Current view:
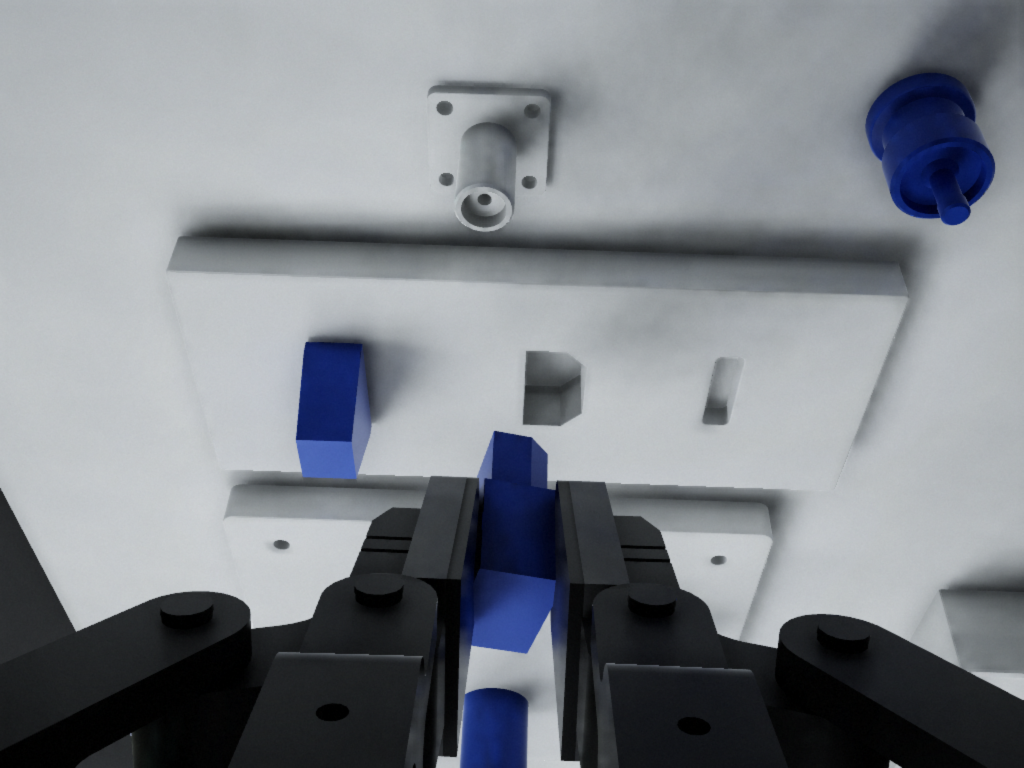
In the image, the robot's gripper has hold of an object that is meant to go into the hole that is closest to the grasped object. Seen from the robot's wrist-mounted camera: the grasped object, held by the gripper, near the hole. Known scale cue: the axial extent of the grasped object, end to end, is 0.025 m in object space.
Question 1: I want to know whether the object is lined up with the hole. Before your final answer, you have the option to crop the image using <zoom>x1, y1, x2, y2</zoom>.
<zoom>240, 230, 740, 730</zoom>
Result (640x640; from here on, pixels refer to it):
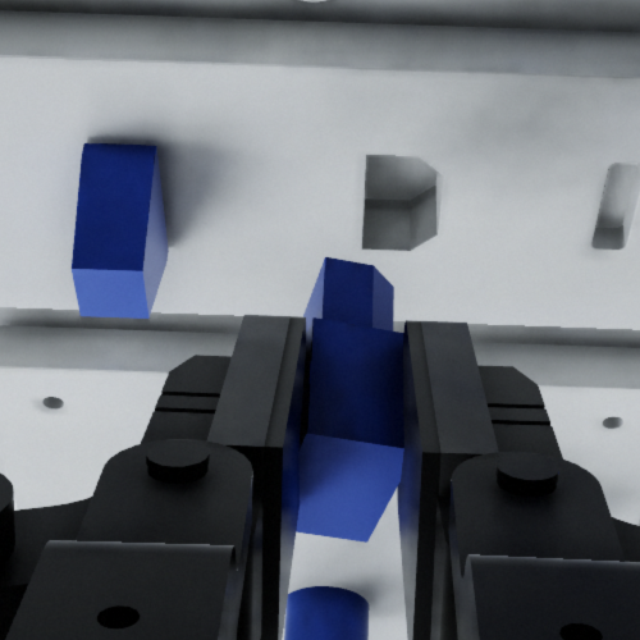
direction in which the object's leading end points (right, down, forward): [0.03, -0.74, 0.67]
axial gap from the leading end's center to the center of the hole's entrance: 20.7 mm
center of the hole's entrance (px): (402, 205)

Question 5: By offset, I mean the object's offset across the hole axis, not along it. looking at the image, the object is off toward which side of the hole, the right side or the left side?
the left side

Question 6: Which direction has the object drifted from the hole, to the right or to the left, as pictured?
It has drifted to the left.
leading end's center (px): (345, 307)

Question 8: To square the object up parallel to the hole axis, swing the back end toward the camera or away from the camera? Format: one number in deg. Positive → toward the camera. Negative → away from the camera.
1
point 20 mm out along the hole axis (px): (402, 324)
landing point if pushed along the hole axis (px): (349, 184)

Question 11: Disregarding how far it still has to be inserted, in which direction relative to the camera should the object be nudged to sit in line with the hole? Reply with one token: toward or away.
away

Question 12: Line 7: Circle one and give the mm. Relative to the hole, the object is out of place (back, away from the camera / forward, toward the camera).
Forward, toward the camera, 3.9 mm
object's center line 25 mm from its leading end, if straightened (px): (338, 486)
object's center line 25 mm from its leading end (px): (338, 487)
